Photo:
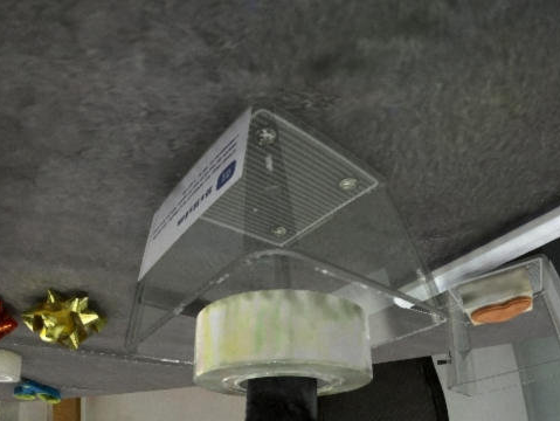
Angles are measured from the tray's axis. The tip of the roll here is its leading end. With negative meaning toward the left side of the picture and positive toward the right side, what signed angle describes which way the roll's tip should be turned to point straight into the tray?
-4°

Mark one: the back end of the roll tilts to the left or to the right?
left

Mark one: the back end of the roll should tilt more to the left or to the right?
right

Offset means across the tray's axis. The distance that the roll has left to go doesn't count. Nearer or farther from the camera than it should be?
nearer

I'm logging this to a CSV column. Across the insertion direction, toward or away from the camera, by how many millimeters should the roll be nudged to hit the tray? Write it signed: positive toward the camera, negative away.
-30.2

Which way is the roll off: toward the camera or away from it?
Toward the camera, 30.2 mm.
